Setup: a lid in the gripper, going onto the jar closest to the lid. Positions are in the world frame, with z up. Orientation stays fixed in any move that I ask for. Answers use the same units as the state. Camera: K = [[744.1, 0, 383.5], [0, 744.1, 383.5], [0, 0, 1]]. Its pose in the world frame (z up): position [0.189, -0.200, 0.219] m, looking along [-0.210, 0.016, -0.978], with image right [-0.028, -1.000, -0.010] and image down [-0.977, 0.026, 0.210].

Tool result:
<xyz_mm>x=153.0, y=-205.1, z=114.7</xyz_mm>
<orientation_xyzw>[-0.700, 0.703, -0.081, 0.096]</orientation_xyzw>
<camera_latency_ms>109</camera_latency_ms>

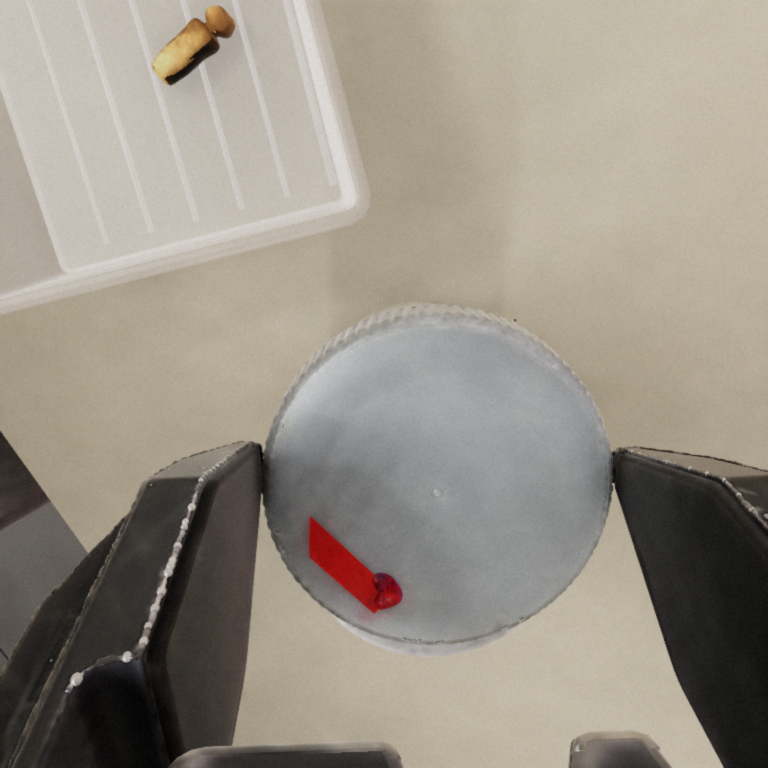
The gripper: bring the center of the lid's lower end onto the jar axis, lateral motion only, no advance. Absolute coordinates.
x=141.7, y=-205.1, z=114.7
